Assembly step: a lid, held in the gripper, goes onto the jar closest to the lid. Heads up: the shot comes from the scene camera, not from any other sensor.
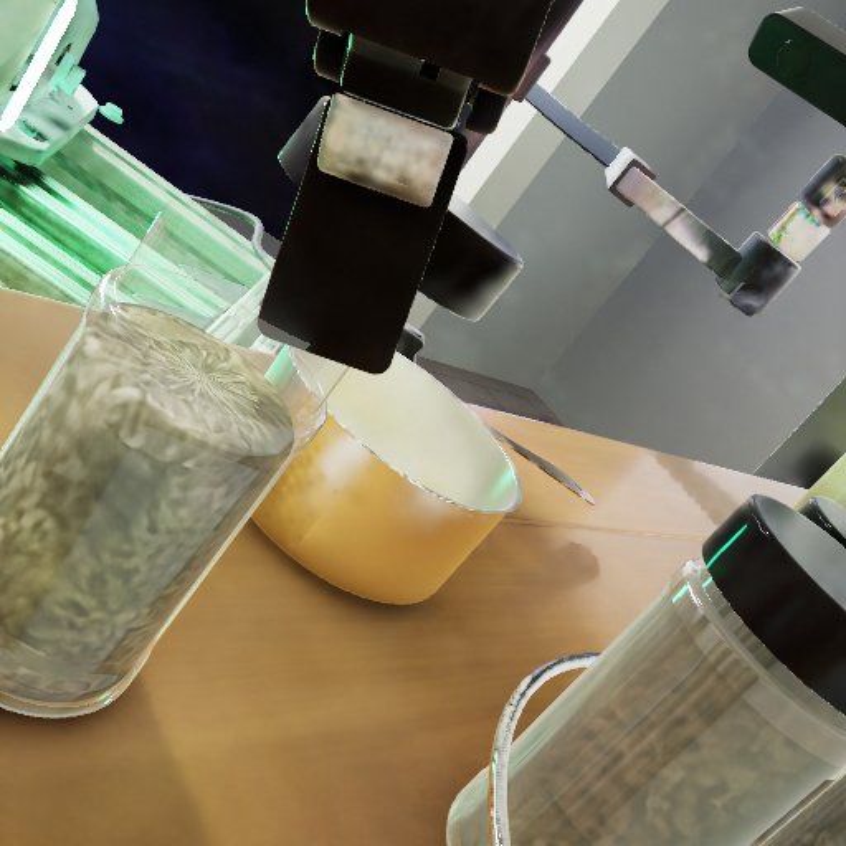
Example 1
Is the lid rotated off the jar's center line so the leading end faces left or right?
Left
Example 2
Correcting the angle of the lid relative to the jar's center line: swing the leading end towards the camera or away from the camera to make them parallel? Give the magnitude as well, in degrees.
5° away
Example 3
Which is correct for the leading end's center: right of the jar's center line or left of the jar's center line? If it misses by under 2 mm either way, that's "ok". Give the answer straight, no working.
Right
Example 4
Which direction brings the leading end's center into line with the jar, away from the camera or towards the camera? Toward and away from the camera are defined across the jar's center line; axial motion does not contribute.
Towards
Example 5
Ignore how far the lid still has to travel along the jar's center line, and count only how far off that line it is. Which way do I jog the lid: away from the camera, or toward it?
toward
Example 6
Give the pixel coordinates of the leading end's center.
(381, 238)
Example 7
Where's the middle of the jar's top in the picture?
(223, 341)
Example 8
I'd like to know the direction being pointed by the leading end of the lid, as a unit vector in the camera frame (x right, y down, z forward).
[-0.63, 0.73, 0.25]
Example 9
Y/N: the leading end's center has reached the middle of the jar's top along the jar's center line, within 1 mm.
No
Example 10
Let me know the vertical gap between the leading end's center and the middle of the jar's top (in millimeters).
27
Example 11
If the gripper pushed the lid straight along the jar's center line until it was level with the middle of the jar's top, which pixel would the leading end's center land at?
(295, 357)
